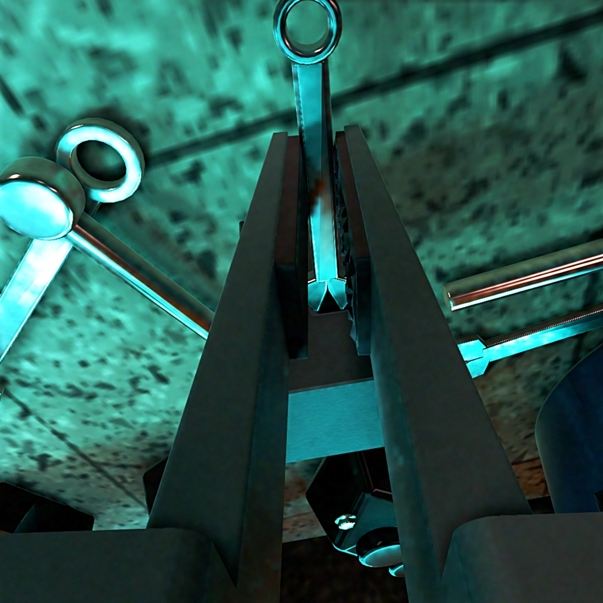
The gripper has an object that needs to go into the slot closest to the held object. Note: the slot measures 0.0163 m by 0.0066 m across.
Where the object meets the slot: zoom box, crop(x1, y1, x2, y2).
crop(200, 100, 450, 350)
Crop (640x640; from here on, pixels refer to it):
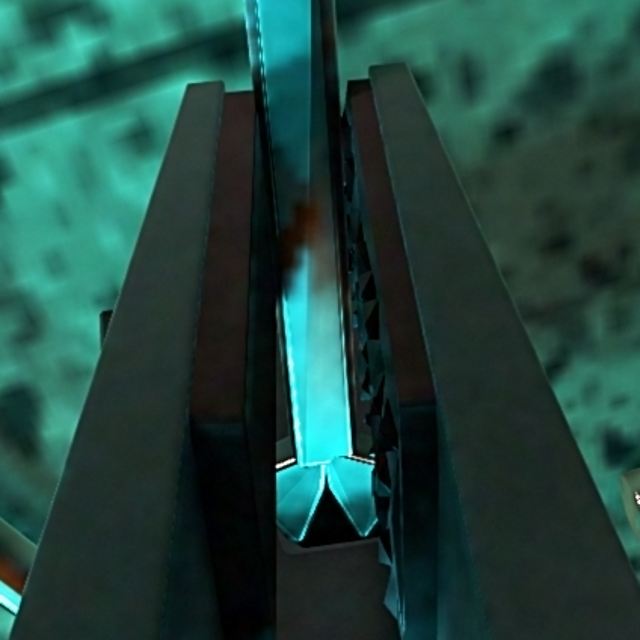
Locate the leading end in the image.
(330, 528)
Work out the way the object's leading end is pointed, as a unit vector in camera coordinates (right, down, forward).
[0.10, 0.74, 0.67]
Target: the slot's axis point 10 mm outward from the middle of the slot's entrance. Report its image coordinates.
(357, 455)
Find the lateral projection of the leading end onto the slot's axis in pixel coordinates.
(360, 516)
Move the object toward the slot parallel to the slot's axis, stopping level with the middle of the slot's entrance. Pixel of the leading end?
(330, 532)
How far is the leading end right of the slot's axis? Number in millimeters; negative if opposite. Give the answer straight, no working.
-3.7
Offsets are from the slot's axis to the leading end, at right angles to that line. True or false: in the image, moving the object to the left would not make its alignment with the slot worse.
False
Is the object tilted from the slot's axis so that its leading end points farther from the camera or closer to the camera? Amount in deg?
1 deg farther
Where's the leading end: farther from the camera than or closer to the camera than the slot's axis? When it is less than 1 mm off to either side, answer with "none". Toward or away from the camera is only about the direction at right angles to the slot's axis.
Closer
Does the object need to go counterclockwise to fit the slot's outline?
Yes
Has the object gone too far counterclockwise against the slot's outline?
No
